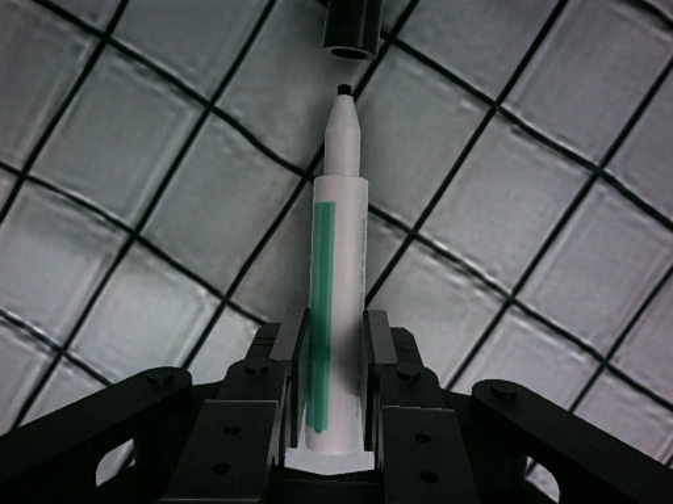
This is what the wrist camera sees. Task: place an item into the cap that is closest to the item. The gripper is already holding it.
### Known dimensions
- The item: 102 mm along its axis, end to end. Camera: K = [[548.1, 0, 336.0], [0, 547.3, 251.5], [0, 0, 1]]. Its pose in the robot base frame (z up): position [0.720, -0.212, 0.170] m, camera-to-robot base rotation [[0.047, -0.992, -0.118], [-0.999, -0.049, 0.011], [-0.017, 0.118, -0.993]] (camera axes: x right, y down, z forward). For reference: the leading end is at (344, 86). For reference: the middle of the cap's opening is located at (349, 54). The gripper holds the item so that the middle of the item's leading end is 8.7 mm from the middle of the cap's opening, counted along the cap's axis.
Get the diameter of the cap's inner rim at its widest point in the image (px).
36

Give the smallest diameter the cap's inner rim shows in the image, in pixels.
9

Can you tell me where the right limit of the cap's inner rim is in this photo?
(367, 56)

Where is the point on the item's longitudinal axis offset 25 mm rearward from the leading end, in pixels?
(341, 172)

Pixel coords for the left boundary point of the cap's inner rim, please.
(331, 51)

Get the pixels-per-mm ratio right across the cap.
3.6

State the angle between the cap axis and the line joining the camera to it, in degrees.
77.0

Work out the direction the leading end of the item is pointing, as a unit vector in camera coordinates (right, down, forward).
[0.04, -1.00, 0.06]

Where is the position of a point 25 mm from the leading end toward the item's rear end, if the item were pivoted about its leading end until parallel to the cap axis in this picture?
(333, 173)

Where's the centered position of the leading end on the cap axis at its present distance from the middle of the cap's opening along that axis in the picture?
(345, 85)

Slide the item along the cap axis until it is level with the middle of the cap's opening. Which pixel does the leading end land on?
(348, 55)

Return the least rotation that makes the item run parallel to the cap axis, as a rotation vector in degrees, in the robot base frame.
[-1, -10, -5]

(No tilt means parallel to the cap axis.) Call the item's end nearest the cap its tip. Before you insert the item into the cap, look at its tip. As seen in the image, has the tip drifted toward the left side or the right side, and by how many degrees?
The left side, 4.9 degrees

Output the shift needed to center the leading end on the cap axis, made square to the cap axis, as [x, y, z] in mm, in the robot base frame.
[0.0, -0.2, 1.9]

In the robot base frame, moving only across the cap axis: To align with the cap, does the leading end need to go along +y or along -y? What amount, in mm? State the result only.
0.2 mm -y

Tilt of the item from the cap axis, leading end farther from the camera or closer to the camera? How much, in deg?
10.6° farther

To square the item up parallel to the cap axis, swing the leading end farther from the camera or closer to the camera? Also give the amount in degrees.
10.6° closer

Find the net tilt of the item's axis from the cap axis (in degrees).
11.7

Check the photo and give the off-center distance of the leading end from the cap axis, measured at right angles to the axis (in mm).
1.9
